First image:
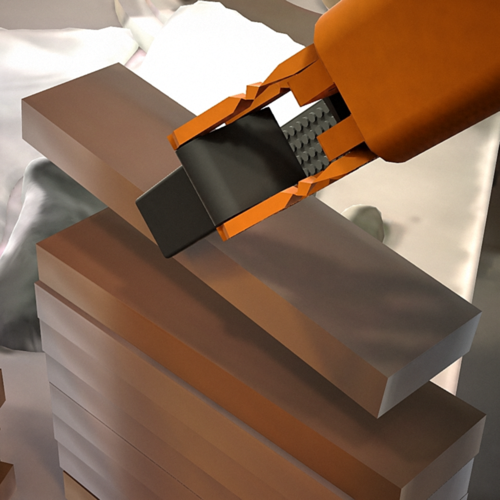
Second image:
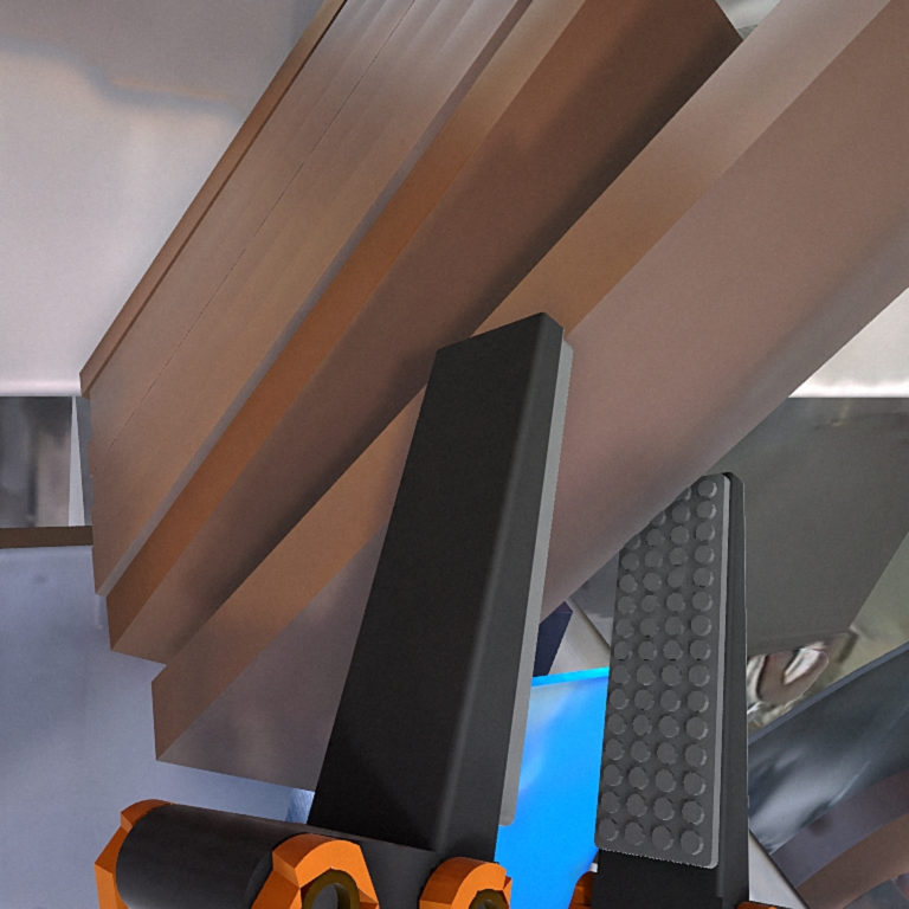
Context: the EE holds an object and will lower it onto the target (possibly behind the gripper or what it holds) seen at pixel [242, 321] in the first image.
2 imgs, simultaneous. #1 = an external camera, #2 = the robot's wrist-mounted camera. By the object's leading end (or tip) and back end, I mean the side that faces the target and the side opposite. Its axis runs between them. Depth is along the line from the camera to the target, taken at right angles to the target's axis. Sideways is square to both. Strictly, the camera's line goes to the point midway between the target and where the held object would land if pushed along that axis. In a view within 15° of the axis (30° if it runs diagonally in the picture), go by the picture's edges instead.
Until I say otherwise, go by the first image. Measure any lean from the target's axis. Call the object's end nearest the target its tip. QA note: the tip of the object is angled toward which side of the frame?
Left

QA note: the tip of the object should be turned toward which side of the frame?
Right

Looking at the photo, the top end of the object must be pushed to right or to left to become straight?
left

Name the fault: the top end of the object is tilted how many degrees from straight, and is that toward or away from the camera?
4 degrees toward the camera

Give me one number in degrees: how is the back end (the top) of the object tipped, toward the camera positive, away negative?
+4°

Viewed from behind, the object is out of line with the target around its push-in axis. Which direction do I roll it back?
Counterclockwise

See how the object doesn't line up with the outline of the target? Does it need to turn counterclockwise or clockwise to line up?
counterclockwise

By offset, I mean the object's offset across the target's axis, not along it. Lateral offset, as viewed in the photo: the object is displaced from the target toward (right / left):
Left

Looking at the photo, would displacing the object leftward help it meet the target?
No

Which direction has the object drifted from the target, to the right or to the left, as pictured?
It has drifted to the left.

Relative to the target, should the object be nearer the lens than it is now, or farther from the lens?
Nearer
